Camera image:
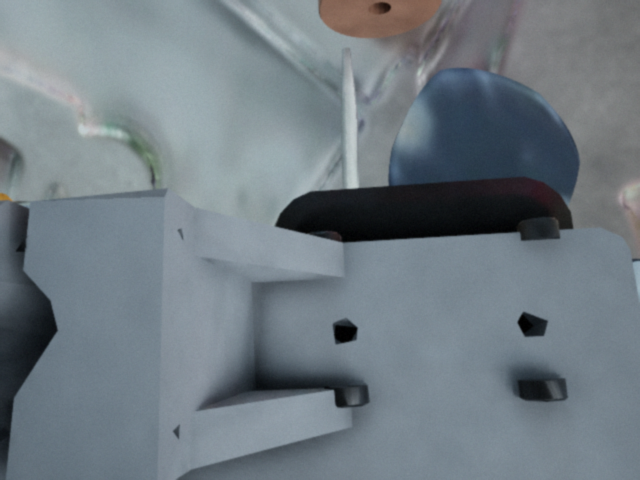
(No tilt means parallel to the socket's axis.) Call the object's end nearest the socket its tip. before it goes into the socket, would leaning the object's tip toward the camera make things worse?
yes
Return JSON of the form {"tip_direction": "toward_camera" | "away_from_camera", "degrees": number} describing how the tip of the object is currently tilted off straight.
{"tip_direction": "toward_camera", "degrees": 4}
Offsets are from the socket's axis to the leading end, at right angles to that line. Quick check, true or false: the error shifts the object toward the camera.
False
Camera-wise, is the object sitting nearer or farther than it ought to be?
farther
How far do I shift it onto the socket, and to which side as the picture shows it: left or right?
12.1 mm to the right
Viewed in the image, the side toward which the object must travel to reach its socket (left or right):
Right
